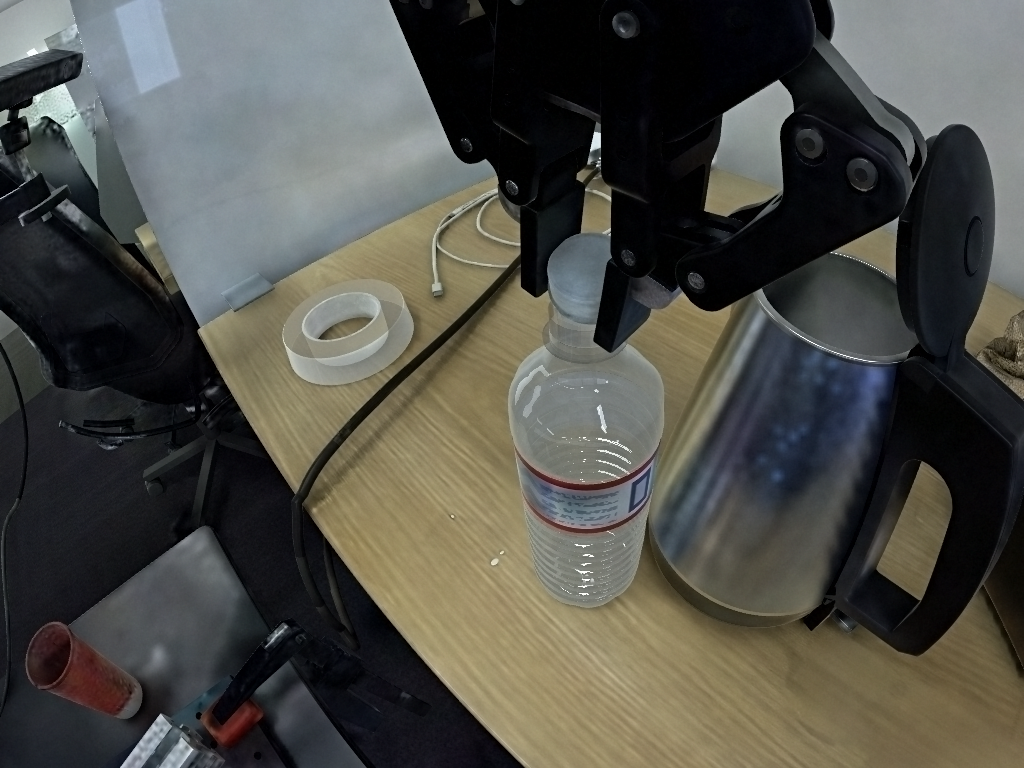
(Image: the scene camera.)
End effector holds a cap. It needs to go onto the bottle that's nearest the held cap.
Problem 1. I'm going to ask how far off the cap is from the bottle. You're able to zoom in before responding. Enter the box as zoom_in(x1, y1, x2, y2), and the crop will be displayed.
zoom_in(530, 240, 680, 390)
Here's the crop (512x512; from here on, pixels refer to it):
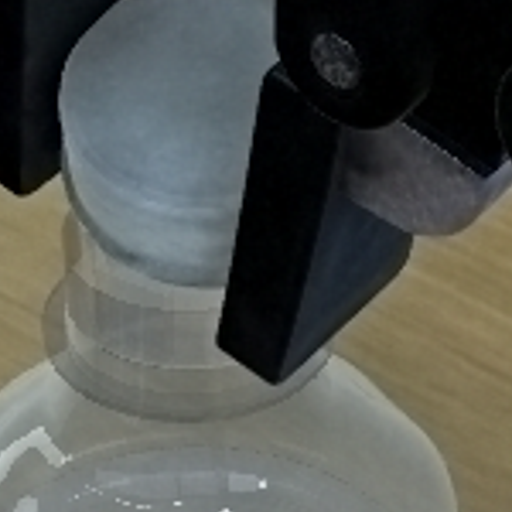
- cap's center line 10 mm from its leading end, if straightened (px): x=211, y=65
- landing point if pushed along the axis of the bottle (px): x=214, y=243
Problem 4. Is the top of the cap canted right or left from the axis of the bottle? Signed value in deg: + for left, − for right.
3.0
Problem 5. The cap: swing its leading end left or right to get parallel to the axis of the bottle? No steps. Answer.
left
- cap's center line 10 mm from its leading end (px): x=206, y=97
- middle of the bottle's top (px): x=186, y=229
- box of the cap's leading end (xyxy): [62, 33, 365, 290]
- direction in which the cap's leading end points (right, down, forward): [0.19, 0.37, 0.91]
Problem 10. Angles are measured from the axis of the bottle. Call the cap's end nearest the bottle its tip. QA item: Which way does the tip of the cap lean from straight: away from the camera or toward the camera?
The tip leans 24.4° away from the camera.
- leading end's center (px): x=213, y=155
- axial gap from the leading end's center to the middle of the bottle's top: 0.0103 m
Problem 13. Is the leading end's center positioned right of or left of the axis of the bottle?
right
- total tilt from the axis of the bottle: 24.6°
